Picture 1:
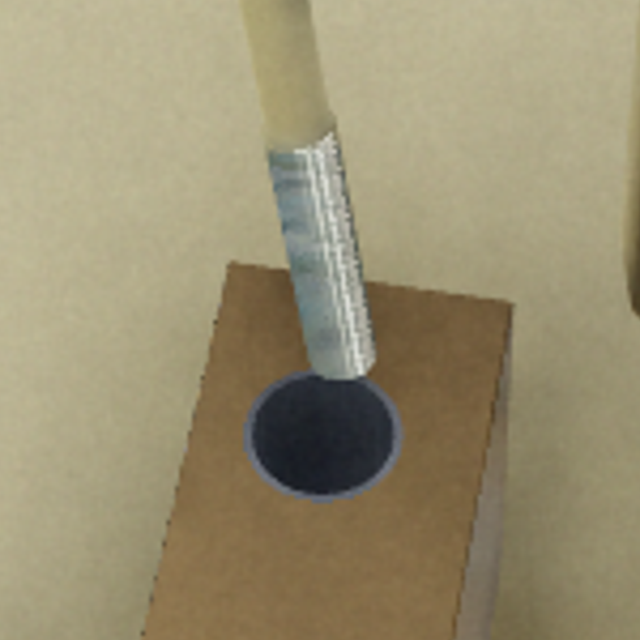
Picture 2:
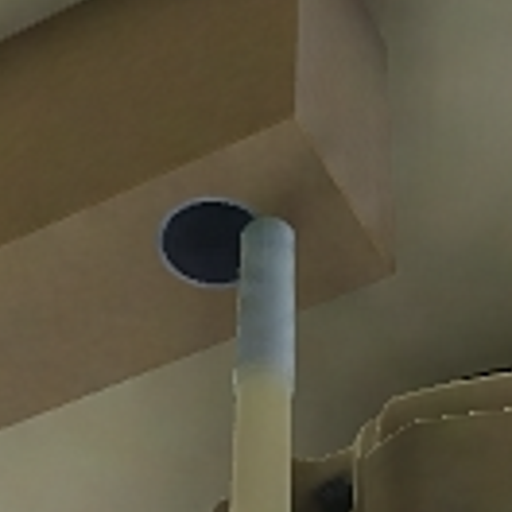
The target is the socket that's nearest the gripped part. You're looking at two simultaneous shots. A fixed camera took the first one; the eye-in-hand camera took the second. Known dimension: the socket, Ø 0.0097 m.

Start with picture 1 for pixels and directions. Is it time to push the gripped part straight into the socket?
Not yet. Tilt the gripped part's tail end 6° to the right and 6° toward the viewer, pivoting on its leading end. Move the gripped part 5 mm toward the viewer. Then push it straight in.
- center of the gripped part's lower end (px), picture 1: [344, 359]
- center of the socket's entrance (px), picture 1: [323, 434]
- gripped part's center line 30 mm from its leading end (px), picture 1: [286, 63]
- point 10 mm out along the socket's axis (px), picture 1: [320, 355]
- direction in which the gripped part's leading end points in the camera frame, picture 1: [0.00, 0.59, 0.81]
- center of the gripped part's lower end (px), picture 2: [267, 235]
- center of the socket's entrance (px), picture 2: [214, 243]
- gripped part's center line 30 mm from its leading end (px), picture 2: [262, 432]
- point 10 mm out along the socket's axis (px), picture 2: [209, 314]
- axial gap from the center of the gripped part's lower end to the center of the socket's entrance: 1 mm
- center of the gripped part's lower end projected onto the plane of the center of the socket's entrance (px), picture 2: [268, 226]
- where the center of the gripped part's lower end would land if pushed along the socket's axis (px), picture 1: [344, 369]
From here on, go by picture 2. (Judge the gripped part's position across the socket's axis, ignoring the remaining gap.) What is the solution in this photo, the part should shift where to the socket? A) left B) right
A
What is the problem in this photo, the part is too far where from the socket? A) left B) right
B
